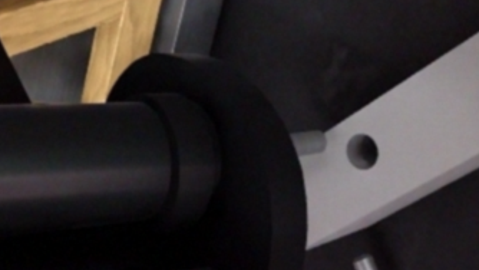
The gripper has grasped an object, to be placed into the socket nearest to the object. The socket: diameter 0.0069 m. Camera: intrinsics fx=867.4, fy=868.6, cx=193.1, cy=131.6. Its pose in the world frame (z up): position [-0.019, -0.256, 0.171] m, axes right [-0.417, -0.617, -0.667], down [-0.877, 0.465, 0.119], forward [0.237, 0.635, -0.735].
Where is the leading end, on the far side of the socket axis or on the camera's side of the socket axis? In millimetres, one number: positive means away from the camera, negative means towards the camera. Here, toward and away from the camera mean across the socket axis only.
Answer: 7.1
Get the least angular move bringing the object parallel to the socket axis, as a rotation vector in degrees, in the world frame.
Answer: [6, -5, 0]
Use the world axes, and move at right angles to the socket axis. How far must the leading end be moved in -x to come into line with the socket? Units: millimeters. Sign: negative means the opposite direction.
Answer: 5.6
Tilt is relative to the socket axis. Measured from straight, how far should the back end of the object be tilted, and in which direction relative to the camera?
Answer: 7°, toward the camera
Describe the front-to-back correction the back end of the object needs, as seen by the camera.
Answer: Leaning toward the camera
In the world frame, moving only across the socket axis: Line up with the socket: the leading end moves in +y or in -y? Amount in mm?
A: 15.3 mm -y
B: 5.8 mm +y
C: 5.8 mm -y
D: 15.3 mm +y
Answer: C
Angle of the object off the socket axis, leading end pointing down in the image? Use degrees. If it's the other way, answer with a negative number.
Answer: 3
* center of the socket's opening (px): (362, 151)
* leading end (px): (321, 141)
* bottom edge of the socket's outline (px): (366, 169)
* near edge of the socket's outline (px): (377, 148)
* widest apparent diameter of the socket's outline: 37 px
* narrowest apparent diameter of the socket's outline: 31 px
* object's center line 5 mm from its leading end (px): (303, 144)
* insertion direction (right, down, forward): [0.67, -0.12, 0.74]
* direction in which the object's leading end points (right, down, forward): [0.76, -0.09, 0.64]
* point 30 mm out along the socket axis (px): (266, 176)
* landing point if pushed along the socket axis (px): (326, 140)
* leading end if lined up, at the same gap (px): (356, 153)
